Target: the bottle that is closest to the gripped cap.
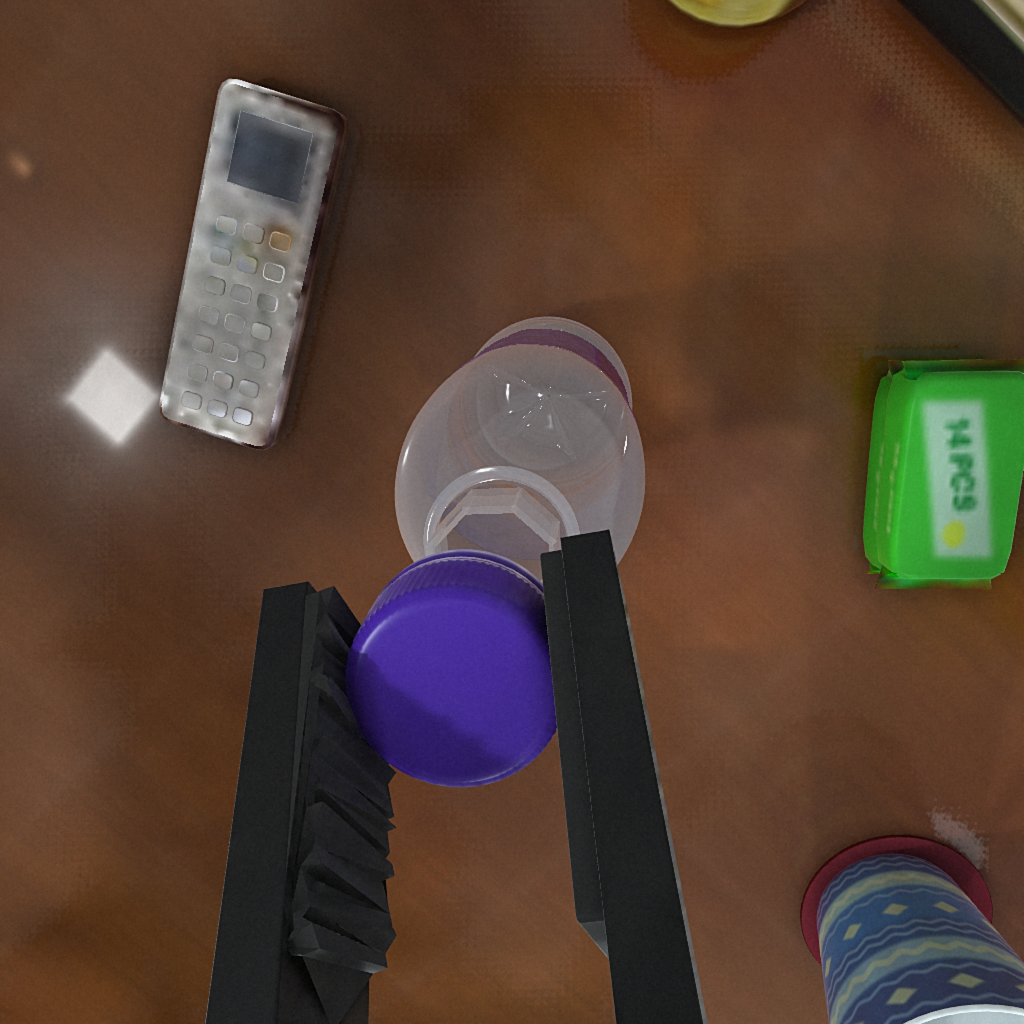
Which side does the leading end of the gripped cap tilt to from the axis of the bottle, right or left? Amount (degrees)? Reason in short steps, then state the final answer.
Leading end at (468, 642)
10 mm back along its center line: (459, 672)
If it were straight, that would be at (458, 671)
The difference has a component of 0.9 px right
At about 7.2 px/mm, that's 0.9 / 7.2 = 0.1 mm
Its rear end leans asin(0.1 / 10) = 1° that way, so its leading end points left
Answer: Left, 1°
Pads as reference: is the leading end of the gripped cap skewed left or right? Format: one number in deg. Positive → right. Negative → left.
0
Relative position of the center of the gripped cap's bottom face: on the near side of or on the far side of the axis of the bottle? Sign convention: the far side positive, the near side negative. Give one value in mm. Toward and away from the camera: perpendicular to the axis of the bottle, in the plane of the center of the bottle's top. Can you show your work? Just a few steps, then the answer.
Leading end at (468, 642), bottle at (492, 569)
Gap along the axis ≈ 27.5 mm
Pushed straight on, it lands at (488, 580)
Its miss has a component of 12.3 px to the far side
Scale that way ≈ 5.28 px/mm
Offset = 12.3 / 5.28 = 2.3 mm
Answer: 2.3
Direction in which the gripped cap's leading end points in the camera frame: [0.07, -0.28, 0.96]
